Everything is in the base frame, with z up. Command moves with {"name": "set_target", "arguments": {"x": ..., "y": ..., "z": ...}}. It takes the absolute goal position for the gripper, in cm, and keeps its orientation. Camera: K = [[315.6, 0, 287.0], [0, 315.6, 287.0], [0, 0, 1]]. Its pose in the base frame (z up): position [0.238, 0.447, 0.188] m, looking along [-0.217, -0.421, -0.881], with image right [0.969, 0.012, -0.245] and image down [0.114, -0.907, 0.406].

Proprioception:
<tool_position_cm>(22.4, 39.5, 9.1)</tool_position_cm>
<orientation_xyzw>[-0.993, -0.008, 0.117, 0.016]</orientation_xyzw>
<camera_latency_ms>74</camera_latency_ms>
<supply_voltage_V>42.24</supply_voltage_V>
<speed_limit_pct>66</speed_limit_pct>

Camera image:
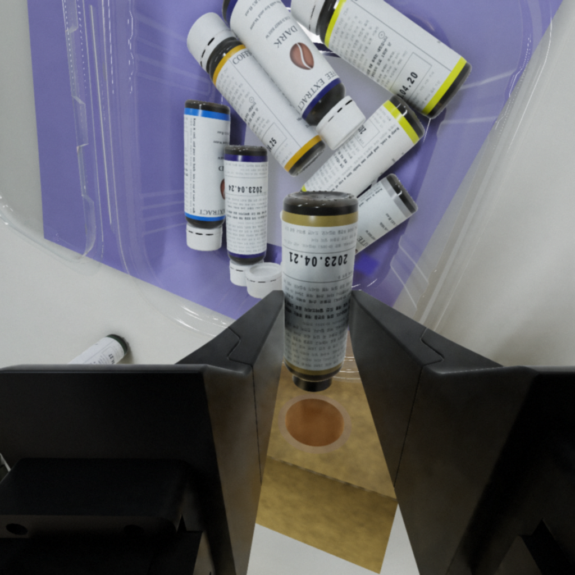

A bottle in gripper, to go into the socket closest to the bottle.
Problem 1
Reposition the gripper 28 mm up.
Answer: {"name": "set_target", "arguments": {"x": 22.4, "y": 39.5, "z": 11.9}}
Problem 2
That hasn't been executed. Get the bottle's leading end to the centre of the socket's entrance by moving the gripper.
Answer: {"name": "set_target", "arguments": {"x": 22.5, "y": 36.5, "z": 8.5}}
